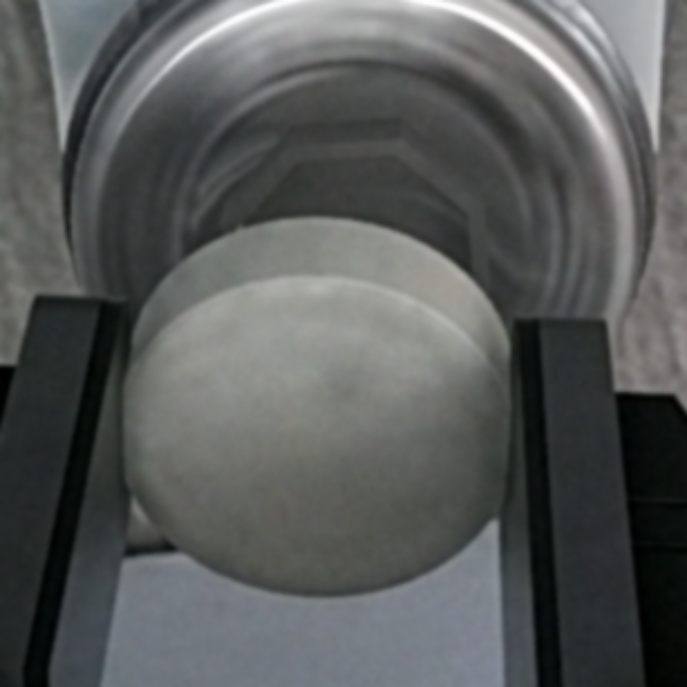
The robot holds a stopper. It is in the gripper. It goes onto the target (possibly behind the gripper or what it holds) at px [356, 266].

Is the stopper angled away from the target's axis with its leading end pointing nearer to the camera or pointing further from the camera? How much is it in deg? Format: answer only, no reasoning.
11.4 deg nearer
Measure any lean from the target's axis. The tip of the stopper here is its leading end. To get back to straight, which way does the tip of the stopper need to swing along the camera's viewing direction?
Away from the camera
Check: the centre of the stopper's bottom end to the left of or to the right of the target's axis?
left
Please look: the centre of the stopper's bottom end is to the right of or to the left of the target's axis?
left
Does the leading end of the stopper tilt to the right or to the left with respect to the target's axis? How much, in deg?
0.9 deg right
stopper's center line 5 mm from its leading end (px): (317, 420)
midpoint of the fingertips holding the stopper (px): (315, 455)
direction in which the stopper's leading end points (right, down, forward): [0.03, -0.45, 0.89]
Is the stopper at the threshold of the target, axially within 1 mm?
no
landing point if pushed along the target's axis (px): (328, 266)
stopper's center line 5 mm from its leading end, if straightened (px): (319, 409)
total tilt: 11.5 deg
